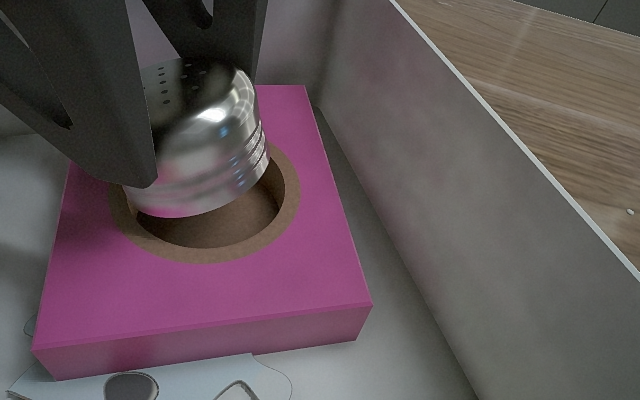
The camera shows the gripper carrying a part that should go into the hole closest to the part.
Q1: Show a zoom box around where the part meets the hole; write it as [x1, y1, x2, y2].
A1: [0, 0, 370, 370]
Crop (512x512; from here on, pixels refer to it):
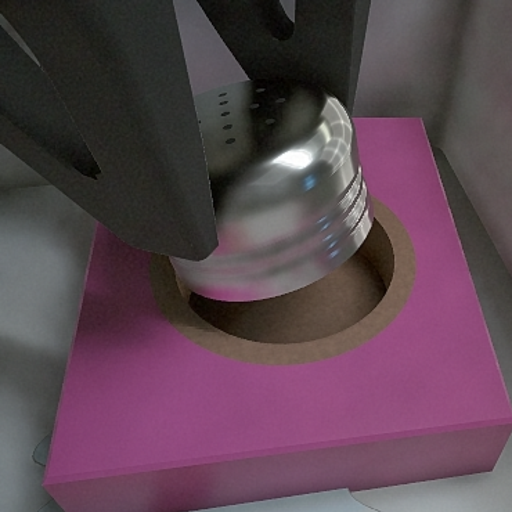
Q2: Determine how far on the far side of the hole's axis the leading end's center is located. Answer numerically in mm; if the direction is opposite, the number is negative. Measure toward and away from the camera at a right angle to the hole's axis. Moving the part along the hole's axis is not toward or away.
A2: -0.2
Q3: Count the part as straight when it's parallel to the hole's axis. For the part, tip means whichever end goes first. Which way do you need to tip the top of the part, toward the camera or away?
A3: toward
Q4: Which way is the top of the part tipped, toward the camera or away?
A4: away
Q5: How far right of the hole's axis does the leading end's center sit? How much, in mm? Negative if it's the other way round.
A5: -1.9
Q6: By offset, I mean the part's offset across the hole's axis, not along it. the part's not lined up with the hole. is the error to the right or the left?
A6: to the left
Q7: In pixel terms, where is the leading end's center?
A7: (275, 230)
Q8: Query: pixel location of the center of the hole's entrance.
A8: (288, 256)
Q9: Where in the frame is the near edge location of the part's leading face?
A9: (274, 297)
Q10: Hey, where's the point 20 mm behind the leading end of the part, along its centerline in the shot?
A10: (229, 122)
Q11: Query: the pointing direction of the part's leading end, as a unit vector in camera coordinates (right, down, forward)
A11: [0.15, 0.73, 0.67]
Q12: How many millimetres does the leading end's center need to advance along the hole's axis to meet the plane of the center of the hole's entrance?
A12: 6.7 mm
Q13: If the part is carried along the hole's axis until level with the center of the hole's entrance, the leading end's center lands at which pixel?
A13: (278, 257)
